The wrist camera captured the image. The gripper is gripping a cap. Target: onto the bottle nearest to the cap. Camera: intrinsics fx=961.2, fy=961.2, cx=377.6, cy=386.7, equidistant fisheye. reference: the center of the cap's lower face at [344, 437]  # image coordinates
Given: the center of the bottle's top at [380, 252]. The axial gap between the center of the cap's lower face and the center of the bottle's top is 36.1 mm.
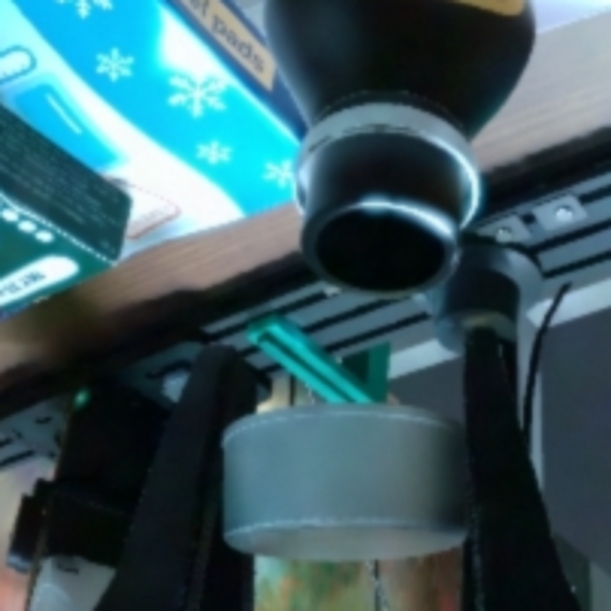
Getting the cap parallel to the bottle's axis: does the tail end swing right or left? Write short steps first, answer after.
Leading end at [344, 437]
10 mm back along its center line: [345, 515]
If it were straight, that would be at [337, 509]
The difference has a component of 8.3 px right
At about 8.18 px/mm, that's 8.3 / 8.18 = 1.0 mm
Its tail end leans asin(1.0 / 10) = 6° that way, so its leading end points left
So: Left

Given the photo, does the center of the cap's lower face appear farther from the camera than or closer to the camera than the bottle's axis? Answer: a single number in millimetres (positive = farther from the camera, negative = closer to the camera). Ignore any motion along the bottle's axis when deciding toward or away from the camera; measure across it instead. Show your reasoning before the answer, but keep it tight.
Leading end at [344, 437], bottle at [380, 252]
Gap along the axis ≈ 36.1 mm
Pushed straight on, it lands at [365, 222]
Its miss has a component of 29.0 px closer to the camera
Scale that way ≈ 4.33 px/mm
Offset = 29.0 / 4.33 = 6.7 mm
So: -6.7

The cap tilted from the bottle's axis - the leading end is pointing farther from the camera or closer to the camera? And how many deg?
Closer, 13°

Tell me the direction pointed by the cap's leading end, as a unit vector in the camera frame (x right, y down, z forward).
[-0.02, -0.95, 0.31]

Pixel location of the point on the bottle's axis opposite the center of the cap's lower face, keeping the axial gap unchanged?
[362, 463]
